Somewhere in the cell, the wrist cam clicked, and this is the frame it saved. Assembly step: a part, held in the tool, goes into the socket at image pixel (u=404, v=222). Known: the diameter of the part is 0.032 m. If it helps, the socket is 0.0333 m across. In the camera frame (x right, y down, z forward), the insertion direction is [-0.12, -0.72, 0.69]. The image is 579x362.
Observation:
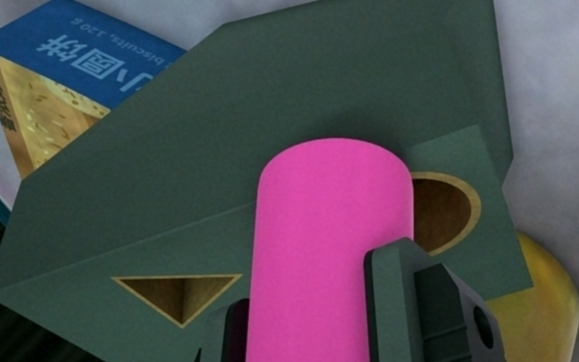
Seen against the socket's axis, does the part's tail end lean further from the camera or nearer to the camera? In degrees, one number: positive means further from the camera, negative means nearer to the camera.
0
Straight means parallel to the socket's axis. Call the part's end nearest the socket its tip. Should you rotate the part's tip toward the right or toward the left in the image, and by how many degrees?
Toward the left, 6°
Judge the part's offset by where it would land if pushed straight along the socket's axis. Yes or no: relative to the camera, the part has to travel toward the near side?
No
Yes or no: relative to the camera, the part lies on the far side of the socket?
No
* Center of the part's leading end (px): x=335, y=189
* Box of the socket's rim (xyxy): [336, 178, 471, 259]
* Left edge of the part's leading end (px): x=260, y=196
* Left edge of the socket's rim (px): x=336, y=234
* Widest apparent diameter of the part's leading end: 153 px
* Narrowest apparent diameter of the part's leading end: 94 px
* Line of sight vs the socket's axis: 56°
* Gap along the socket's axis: 6 mm
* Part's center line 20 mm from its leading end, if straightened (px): x=346, y=273
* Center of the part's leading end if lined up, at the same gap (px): x=408, y=242
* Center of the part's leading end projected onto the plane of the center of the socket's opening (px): x=332, y=168
